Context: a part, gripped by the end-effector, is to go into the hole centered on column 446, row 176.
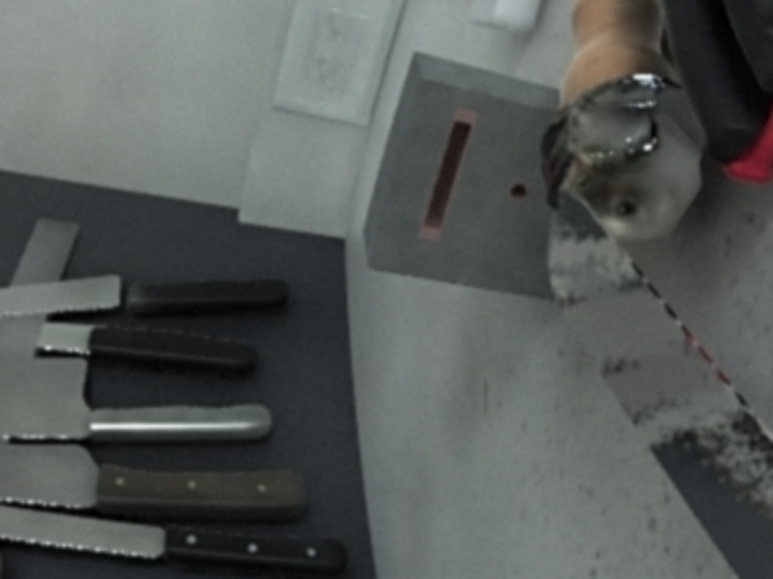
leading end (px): (552, 228)
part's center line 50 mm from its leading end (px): (644, 361)
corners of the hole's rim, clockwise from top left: (455, 120), (472, 124), (440, 229), (423, 226)
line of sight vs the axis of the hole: 24°
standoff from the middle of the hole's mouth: 59.5 mm
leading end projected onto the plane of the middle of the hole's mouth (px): (503, 137)
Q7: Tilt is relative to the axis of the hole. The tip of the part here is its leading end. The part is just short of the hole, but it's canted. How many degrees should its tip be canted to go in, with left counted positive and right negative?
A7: -4°
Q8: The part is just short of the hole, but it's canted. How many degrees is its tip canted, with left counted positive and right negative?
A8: +4°
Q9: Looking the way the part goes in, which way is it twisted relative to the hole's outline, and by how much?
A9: Counterclockwise, 12°
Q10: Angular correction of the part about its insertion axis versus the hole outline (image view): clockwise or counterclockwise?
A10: clockwise
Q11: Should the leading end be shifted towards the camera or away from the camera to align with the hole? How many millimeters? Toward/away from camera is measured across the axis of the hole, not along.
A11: away, 3.6 mm
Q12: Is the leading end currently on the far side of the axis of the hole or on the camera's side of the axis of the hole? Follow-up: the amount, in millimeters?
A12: camera's side, 3.6 mm
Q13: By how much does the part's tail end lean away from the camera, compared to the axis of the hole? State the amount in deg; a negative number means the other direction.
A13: +7
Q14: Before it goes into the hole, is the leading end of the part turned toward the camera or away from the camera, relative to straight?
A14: toward
